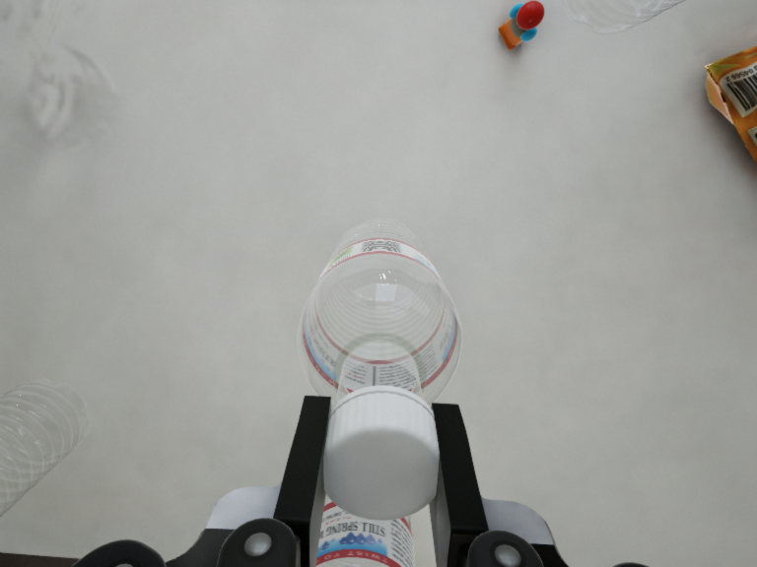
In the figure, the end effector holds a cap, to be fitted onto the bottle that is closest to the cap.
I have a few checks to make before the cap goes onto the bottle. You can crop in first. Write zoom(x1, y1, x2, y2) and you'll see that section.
zoom(310, 260, 530, 480)
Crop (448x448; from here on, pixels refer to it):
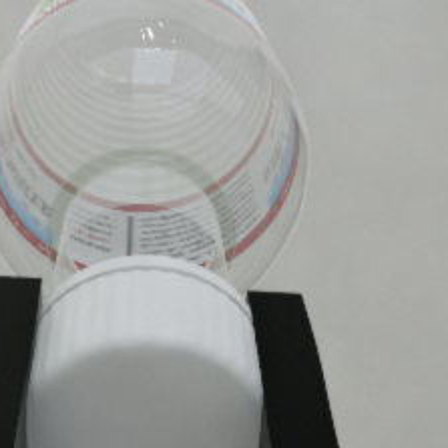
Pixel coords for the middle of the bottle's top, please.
(140, 239)
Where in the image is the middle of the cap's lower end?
(145, 351)
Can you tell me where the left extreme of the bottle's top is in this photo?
(44, 238)
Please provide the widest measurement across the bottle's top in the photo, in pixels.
191 px
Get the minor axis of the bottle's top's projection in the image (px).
173 px
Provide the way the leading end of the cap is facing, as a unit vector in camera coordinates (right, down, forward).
[0.01, -0.35, 0.94]
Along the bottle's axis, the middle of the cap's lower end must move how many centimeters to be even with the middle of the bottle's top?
3.0 cm
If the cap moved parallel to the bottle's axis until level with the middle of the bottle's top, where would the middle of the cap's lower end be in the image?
(145, 239)
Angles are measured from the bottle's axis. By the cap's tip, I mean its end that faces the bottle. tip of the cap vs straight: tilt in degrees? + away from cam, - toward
-6°
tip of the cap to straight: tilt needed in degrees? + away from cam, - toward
+6°
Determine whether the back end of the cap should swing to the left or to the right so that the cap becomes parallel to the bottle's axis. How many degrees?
0°
